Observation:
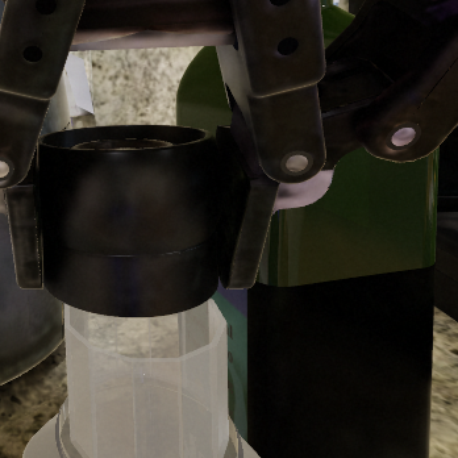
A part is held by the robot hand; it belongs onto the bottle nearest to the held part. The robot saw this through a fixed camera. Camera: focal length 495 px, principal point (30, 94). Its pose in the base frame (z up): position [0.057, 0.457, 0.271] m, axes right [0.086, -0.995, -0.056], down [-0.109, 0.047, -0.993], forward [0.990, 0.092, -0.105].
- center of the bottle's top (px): (141, 312)
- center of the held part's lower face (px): (127, 275)
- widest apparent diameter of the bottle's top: 163 px
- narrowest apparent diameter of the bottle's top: 86 px
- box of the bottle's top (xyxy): [63, 275, 225, 362]
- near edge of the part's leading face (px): (127, 318)
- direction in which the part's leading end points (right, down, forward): [0.06, 1.00, 0.05]
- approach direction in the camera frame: [0.06, 0.99, 0.10]
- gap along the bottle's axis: 6.1 mm
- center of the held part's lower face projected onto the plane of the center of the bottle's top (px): (128, 296)
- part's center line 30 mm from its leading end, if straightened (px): (123, 169)

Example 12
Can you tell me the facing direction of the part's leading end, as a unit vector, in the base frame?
[-0.05, -0.01, -1.00]

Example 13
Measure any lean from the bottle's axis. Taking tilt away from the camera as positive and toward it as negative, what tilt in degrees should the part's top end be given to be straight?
-3°

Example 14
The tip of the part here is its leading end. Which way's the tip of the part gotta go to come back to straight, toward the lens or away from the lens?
Away

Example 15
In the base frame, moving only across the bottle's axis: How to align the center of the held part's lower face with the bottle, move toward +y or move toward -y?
-y

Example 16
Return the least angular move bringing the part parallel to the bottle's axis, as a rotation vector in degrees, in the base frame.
[0, -3, 0]

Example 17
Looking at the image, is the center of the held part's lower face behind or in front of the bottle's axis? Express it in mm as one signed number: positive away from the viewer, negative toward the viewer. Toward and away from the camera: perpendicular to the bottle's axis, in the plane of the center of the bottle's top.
7.9

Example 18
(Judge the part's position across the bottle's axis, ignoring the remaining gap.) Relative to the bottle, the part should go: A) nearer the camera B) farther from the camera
A

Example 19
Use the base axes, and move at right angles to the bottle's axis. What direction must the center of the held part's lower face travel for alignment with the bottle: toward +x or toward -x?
-x

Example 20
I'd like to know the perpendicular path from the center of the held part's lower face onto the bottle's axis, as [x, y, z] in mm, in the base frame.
[-8.1, -2.4, 0.0]
